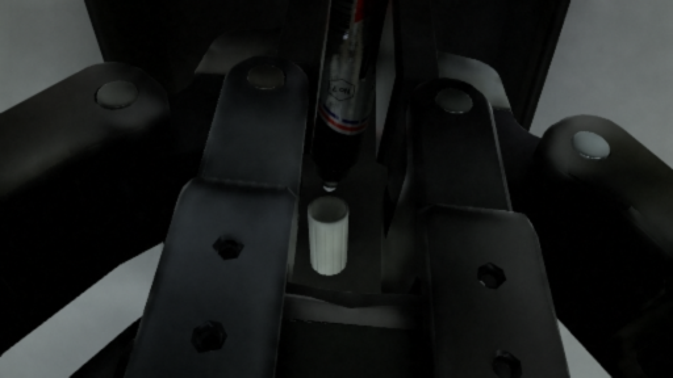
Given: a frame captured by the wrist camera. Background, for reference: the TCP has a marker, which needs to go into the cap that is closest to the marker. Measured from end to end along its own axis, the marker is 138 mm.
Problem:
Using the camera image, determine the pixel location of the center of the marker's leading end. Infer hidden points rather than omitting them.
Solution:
[329, 189]

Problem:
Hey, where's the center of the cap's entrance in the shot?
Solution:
[328, 208]

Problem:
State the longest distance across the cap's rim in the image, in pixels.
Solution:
35 px

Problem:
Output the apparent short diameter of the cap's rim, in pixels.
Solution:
24 px

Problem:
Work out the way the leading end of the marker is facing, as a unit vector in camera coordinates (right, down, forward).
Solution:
[-0.09, 0.54, 0.84]

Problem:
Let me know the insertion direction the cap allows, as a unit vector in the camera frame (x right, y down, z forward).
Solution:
[0.00, 0.74, 0.67]

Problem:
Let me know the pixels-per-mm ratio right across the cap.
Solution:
3.0

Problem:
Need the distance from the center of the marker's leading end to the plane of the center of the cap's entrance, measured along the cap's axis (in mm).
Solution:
8 mm

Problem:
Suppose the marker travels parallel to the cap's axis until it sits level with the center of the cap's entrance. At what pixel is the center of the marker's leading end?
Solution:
[329, 208]

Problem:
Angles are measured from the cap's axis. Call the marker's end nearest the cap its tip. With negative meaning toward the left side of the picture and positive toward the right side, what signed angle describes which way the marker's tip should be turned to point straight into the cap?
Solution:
+5°

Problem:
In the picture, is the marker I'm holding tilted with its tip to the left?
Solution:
Yes

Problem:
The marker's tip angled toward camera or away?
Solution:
away

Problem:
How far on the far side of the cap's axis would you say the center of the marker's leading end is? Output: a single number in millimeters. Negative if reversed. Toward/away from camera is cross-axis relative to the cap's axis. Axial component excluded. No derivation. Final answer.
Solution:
0
